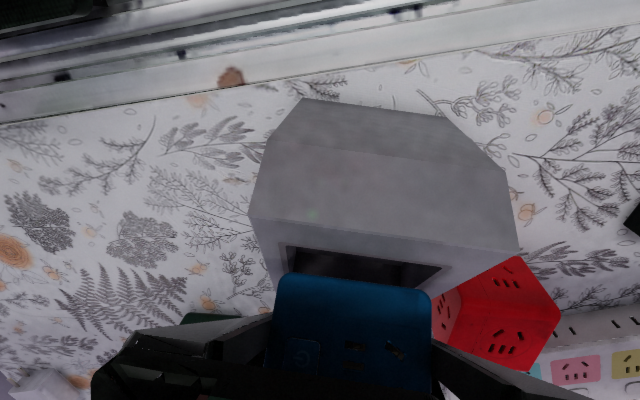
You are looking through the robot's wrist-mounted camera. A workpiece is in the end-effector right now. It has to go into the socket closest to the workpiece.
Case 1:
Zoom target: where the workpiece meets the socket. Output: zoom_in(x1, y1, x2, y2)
zoom_in(140, 50, 490, 400)
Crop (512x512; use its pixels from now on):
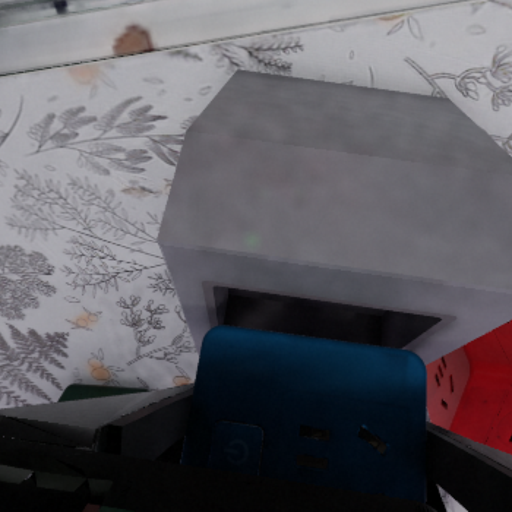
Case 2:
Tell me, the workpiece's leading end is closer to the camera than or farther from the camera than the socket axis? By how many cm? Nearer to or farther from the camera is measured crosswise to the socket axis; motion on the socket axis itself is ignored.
0.27 cm closer
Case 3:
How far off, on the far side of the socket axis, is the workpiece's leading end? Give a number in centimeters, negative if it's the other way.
-0.27
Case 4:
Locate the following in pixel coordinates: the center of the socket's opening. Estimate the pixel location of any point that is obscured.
(311, 331)
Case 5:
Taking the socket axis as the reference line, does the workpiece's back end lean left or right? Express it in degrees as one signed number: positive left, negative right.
1
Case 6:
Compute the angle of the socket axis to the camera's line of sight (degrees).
75
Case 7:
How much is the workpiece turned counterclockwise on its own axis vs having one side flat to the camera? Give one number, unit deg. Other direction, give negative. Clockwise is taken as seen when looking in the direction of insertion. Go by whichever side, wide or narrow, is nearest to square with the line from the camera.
-3
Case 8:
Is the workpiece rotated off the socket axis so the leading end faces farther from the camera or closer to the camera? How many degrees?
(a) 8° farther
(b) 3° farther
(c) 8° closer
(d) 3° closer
c
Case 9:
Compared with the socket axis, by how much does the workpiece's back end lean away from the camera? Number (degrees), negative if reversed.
8
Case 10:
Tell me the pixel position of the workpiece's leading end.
(307, 347)
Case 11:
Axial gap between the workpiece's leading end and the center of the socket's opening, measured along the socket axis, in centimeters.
0.60 cm
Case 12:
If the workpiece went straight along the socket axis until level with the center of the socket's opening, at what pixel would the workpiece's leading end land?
(309, 328)
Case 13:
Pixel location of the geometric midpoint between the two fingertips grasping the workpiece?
(299, 422)
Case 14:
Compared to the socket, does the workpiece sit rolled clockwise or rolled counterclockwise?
Counterclockwise
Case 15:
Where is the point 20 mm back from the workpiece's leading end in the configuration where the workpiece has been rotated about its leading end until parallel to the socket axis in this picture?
(302, 413)
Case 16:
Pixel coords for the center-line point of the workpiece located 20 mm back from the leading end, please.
(301, 413)
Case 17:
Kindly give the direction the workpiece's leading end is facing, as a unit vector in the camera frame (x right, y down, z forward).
[0.14, -0.93, 0.35]
